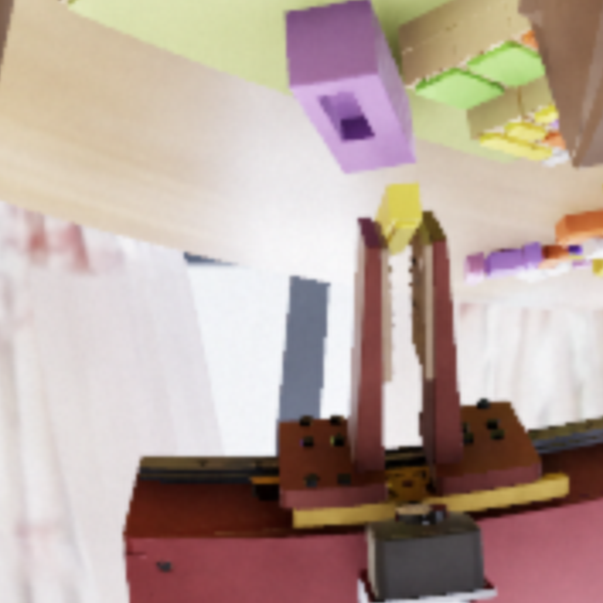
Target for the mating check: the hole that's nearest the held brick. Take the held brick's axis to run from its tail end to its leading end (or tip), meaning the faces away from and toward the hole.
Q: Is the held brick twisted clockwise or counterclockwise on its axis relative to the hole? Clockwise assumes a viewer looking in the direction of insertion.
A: clockwise
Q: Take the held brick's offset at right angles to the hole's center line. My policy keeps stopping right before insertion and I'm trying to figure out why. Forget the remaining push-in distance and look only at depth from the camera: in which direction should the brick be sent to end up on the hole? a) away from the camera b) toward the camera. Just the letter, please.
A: b
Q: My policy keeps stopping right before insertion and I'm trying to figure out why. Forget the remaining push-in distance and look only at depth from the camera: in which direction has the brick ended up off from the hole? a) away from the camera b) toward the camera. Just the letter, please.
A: a
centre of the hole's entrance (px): (347, 118)
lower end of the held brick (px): (395, 201)
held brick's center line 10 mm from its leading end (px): (398, 237)
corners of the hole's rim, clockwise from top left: (315, 97), (352, 91), (375, 137), (342, 142)
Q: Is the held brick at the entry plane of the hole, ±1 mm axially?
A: no
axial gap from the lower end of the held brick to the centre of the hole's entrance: 18.1 mm
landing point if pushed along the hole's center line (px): (388, 139)
